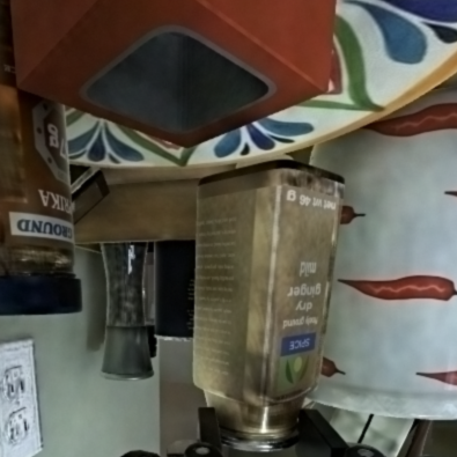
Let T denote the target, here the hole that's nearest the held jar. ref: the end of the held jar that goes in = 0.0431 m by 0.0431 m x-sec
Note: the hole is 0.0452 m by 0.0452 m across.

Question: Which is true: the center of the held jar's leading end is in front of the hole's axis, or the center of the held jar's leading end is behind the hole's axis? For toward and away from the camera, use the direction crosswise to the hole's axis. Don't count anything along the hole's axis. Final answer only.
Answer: behind
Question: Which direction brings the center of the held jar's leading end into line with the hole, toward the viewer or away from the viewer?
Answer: toward
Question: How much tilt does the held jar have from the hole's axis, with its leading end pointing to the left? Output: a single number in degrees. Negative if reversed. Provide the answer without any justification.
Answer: -1
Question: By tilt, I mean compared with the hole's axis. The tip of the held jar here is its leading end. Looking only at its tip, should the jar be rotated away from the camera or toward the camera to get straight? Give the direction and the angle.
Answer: Away from the camera, 4°
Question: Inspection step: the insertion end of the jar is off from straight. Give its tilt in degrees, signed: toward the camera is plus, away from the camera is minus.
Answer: 4°
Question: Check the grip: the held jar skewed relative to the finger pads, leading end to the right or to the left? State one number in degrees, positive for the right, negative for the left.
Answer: 0
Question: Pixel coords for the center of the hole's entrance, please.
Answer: [176, 92]
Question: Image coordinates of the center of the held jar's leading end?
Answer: [270, 177]
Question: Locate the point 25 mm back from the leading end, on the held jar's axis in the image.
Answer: [265, 248]
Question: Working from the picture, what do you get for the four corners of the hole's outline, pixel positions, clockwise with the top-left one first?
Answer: [77, 95], [170, 22], [278, 90], [180, 134]
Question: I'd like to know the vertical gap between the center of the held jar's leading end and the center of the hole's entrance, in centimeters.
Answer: 1.9
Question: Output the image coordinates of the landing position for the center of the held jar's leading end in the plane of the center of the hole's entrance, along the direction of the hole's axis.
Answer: [273, 120]
